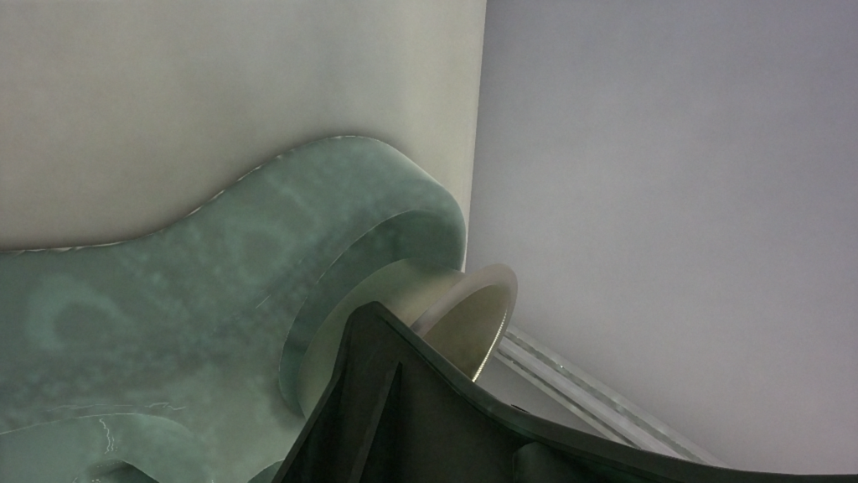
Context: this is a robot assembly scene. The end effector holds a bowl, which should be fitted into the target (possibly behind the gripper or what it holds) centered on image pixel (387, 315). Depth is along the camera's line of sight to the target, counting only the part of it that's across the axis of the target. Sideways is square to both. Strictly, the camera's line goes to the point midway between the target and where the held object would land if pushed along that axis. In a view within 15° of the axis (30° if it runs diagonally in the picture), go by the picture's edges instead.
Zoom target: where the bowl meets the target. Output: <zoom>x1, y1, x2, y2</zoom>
<zoom>180, 73, 590, 483</zoom>
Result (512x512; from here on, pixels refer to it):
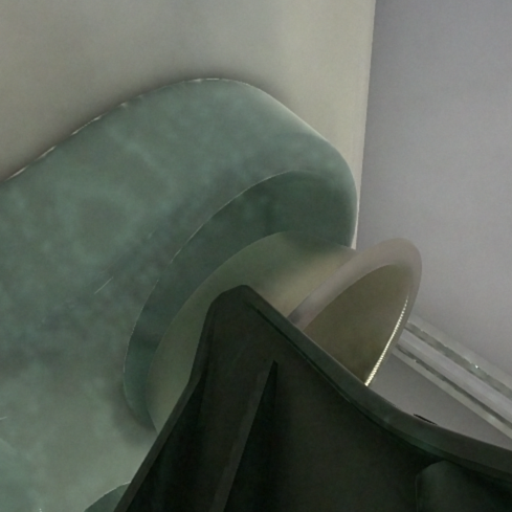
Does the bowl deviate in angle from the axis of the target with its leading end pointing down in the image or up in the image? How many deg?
up, 1°
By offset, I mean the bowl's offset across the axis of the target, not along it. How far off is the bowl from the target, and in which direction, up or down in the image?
11 mm down
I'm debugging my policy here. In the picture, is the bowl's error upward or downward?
Downward
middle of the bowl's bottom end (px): [244, 326]
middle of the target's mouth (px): [258, 302]
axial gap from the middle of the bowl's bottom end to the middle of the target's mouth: 2 mm
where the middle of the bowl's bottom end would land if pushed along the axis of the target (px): [240, 323]
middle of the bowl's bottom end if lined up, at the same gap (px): [262, 305]
